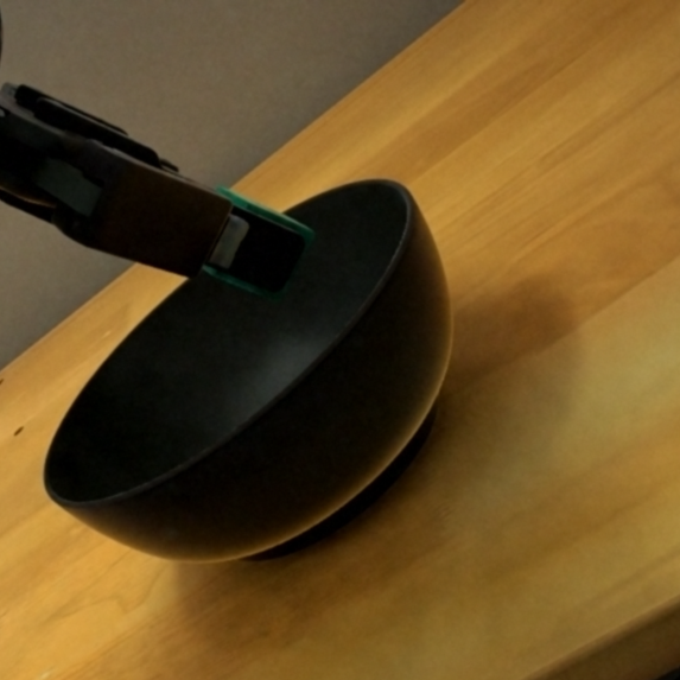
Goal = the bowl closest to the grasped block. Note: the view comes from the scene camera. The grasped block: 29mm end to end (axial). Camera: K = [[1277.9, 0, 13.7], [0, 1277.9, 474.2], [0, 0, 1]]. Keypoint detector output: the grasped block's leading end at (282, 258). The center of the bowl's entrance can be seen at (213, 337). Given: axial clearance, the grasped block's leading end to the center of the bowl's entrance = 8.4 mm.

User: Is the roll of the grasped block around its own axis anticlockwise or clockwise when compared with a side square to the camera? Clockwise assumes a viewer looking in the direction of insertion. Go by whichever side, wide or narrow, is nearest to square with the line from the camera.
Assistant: clockwise

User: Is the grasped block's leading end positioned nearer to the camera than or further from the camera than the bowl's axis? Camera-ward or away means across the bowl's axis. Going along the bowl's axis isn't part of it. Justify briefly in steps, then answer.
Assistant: Leading end at (282, 258), bowl at (213, 337)
Gap along the axis ≈ 8.4 mm
Pushed straight in, it lands at (296, 275)
Its miss has a component of 5.5 px nearer to the camera
Scale that way ≈ 0.87 px/mm
Offset = 5.5 / 0.87 = 6.3 mm
=> nearer

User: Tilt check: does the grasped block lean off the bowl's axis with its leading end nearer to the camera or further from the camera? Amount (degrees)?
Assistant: 13° further
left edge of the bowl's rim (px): (47, 478)
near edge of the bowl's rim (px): (260, 408)
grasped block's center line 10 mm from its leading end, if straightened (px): (265, 237)
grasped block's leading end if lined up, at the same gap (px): (199, 321)
